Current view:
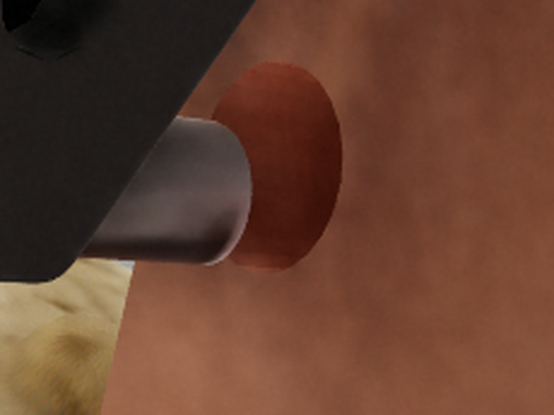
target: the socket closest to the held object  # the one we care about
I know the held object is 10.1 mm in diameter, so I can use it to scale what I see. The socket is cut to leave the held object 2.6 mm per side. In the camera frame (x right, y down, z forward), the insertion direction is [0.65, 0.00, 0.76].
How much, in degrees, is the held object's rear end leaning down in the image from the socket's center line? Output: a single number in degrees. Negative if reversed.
1
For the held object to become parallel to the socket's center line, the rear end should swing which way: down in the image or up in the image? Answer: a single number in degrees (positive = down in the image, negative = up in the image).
-1
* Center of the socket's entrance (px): (268, 167)
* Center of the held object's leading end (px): (222, 194)
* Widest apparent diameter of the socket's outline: 215 px
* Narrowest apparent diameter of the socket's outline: 141 px
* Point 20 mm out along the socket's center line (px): (35, 135)
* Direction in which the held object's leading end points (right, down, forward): [0.67, -0.02, 0.74]
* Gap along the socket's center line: 4 mm
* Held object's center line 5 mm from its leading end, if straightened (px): (166, 187)
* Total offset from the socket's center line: 2 mm
